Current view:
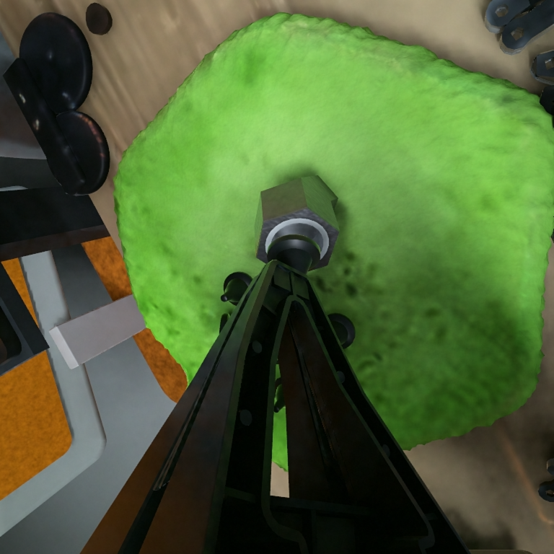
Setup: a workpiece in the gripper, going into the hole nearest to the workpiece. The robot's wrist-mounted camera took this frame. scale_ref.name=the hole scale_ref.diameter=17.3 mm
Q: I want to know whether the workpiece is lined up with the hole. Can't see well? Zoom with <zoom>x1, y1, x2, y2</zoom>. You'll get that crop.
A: <zoom>220, 180, 350, 310</zoom>
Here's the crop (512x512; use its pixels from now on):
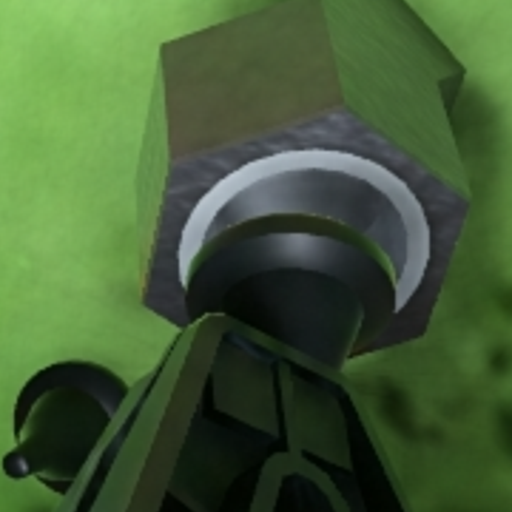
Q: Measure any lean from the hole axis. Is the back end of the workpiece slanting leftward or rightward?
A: It slants leftward.
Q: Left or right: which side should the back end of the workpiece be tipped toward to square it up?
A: Right
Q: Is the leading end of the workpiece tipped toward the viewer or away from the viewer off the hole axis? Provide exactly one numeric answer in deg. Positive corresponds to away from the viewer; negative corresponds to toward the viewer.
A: -12
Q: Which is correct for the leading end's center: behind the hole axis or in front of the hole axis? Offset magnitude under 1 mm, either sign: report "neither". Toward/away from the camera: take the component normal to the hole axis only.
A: In front
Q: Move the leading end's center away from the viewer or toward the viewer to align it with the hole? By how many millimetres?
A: Away, 6.9 mm
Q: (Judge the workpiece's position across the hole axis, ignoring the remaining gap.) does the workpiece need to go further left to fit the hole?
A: no
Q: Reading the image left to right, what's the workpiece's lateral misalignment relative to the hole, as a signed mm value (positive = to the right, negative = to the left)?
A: -1.3 mm
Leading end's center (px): [290, 275]
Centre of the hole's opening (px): [304, 255]
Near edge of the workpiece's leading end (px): [275, 205]
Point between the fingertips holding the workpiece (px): [264, 399]
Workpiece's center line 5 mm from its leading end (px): [290, 327]
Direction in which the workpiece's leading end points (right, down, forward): [0.03, -0.81, 0.59]
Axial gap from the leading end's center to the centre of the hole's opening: 11.1 mm
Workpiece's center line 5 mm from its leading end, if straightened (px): [297, 317]
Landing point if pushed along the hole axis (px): [277, 190]
